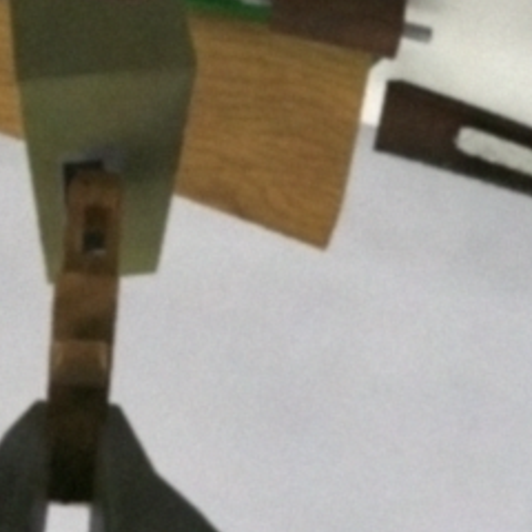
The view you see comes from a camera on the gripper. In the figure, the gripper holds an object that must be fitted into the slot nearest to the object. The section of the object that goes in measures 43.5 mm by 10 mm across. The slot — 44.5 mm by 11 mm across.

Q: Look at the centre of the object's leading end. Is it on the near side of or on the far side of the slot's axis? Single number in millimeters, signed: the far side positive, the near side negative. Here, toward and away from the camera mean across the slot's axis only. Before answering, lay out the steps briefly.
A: Leading end at [97, 183], slot at [91, 211]
Gap along the axis ≈ 2.2 mm
Pushed straight in, it lands at [96, 173]
Its miss has a component of 37.2 px to the near side
Scale that way ≈ 2.22 px/mm
Offset = 37.2 / 2.22 = 16.8 mm
So: -16.8
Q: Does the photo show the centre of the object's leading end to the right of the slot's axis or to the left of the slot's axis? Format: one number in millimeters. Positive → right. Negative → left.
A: 2.0
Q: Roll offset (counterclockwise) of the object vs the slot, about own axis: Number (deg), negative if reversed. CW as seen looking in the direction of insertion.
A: -1
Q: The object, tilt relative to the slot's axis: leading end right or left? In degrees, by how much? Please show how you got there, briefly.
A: Leading end at [97, 183]
50 mm back along its center line: [75, 444]
If it were straight, that would be at [130, 442]
The difference has a component of 55.7 px left
At about 5.79 px/mm, that's 55.7 / 5.79 = 9.6 mm
Its tail end leans asin(9.6 / 50) = 11° that way, so its leading end points right
So: right, 11 deg
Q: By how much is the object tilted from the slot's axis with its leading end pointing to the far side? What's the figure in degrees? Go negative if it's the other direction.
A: -1
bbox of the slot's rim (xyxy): [62, 157, 120, 254]
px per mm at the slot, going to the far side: 2.0
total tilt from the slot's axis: 11 deg
